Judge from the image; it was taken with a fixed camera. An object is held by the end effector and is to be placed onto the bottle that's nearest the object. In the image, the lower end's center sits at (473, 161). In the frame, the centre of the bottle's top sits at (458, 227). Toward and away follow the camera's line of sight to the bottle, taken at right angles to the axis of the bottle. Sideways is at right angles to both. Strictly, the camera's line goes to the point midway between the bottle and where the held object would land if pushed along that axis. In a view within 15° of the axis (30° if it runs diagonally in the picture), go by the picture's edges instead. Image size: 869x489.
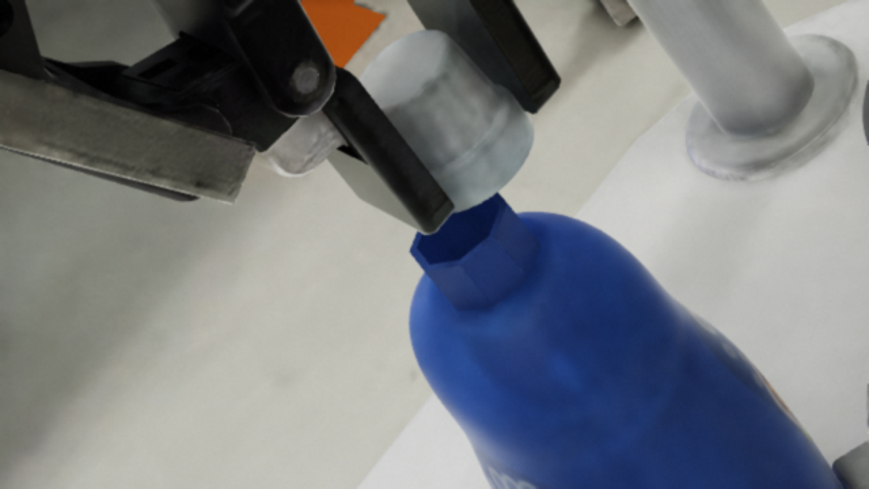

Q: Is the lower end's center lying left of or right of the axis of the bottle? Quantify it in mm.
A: right, 9.1 mm

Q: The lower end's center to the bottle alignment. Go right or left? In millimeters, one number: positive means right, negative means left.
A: -9.1

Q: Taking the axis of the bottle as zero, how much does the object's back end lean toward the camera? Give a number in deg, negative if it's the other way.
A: -0.2

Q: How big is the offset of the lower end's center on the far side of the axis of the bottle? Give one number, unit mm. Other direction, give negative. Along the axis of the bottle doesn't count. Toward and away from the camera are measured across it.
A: +5.3

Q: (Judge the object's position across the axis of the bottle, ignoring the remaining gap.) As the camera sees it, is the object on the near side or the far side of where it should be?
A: the far side
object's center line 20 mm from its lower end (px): (412, 83)
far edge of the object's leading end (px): (449, 131)
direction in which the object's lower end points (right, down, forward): [0.52, 0.64, 0.57]
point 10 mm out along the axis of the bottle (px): (427, 189)
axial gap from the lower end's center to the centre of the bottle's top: 5.0 mm
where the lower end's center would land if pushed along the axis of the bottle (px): (488, 180)
